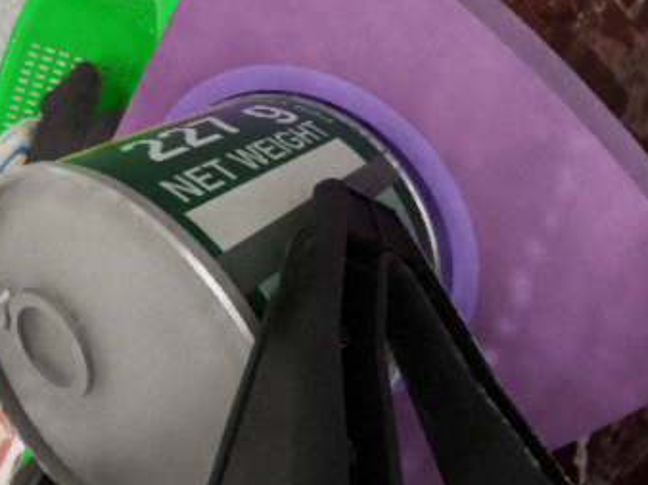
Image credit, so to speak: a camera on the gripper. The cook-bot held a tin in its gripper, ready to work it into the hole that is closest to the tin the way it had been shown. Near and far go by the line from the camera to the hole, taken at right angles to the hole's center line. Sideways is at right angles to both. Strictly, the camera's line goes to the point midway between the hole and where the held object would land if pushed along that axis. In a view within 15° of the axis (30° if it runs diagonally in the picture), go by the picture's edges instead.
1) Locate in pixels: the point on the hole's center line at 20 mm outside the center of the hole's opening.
[250, 293]
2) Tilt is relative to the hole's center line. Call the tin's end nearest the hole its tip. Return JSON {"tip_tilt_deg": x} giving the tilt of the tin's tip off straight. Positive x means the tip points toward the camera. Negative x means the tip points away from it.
{"tip_tilt_deg": -4}
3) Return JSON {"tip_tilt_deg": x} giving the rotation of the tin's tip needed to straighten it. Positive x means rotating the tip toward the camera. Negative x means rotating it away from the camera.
{"tip_tilt_deg": 4}
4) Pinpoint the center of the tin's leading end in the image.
[283, 257]
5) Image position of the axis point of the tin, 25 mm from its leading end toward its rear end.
[218, 304]
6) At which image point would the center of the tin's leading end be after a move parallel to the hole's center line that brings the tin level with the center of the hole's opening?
[300, 240]
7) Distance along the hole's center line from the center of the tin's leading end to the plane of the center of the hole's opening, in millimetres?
9 mm
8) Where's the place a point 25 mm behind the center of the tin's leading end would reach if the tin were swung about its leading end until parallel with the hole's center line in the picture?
[222, 317]
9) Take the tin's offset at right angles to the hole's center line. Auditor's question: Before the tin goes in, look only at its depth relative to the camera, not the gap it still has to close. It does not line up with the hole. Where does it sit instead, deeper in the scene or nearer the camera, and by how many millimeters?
Nearer the camera, 4 mm
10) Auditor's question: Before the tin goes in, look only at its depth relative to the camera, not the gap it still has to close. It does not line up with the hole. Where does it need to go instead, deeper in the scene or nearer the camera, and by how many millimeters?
Deeper in the scene, 4 mm
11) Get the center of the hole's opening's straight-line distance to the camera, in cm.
14.6 cm
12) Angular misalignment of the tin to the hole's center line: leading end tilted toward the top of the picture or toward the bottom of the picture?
down
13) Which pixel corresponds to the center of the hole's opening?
[292, 250]
